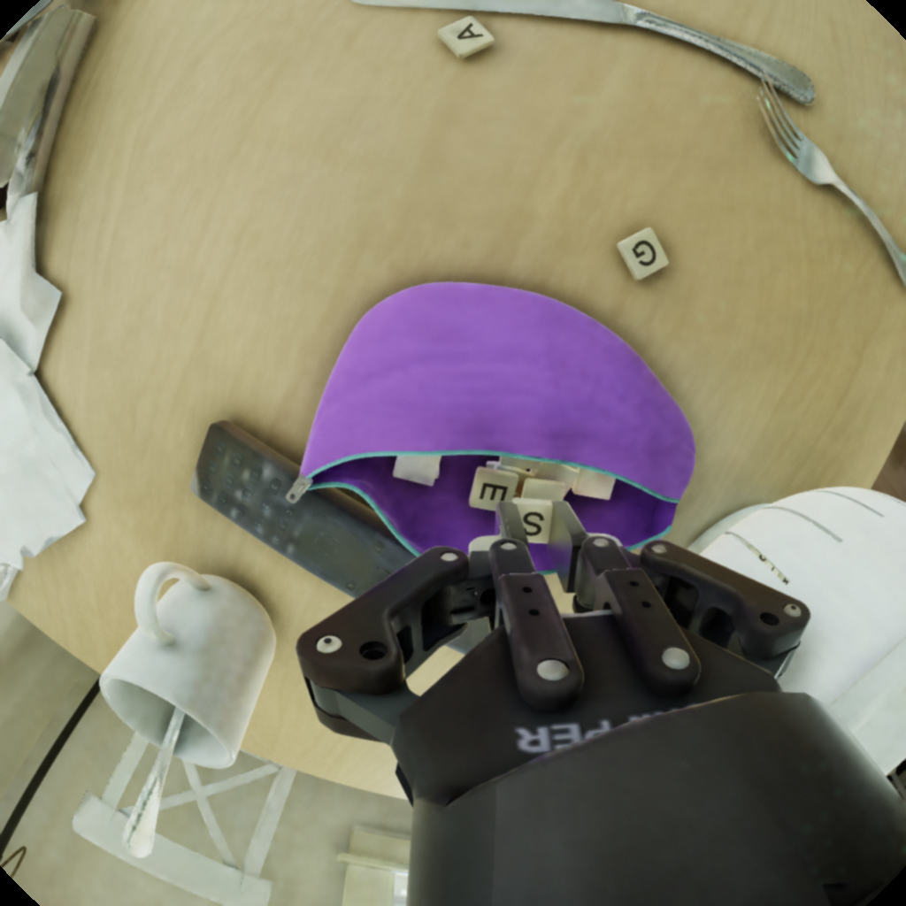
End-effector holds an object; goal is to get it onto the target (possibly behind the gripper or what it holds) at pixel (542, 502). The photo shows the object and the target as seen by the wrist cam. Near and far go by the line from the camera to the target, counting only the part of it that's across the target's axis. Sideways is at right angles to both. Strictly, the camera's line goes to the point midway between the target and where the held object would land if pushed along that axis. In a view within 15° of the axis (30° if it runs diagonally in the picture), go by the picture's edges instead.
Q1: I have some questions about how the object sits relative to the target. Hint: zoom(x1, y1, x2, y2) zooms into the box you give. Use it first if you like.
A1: zoom(460, 450, 590, 580)
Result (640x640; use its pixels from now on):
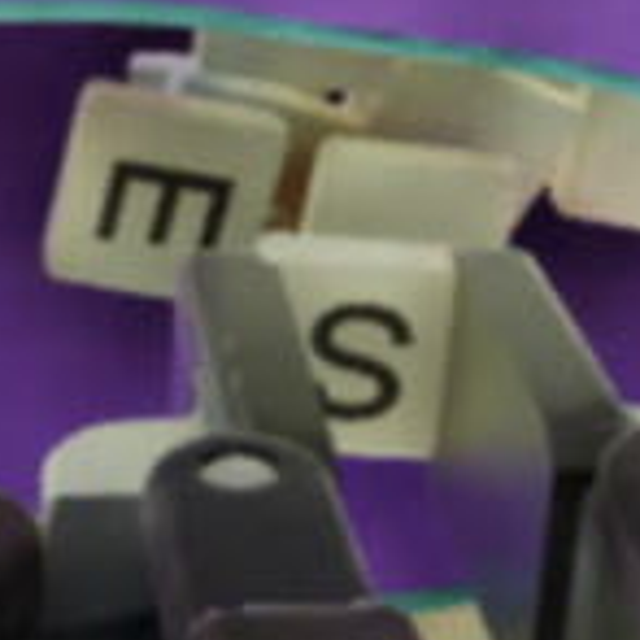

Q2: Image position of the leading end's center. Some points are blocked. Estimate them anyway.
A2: [348, 334]

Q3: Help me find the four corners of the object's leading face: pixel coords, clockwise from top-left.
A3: [257, 227], [478, 244], [433, 433], [221, 419]

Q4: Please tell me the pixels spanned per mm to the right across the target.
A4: 10.9

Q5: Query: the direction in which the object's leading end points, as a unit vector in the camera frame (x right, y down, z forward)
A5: [0.01, -0.38, 0.92]

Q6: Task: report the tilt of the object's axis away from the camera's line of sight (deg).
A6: 33

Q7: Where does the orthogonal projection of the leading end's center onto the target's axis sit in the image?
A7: [441, 350]

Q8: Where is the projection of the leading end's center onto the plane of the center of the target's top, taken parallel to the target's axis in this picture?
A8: [320, 240]

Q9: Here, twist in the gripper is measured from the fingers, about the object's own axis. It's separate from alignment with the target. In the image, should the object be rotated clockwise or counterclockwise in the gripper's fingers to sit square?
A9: counterclockwise

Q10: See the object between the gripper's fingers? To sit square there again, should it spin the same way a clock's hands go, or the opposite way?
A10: It should spin the opposite way to a clock's hands, by 5°.

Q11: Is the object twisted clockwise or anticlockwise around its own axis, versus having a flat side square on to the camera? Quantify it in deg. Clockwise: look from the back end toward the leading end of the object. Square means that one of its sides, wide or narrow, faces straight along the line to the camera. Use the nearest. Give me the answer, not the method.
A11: 24° clockwise

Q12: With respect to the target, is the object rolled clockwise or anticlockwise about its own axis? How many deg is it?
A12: 1° anticlockwise

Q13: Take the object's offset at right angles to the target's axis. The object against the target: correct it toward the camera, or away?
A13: away

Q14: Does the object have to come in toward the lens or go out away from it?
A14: out

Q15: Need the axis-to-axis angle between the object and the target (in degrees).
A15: 0
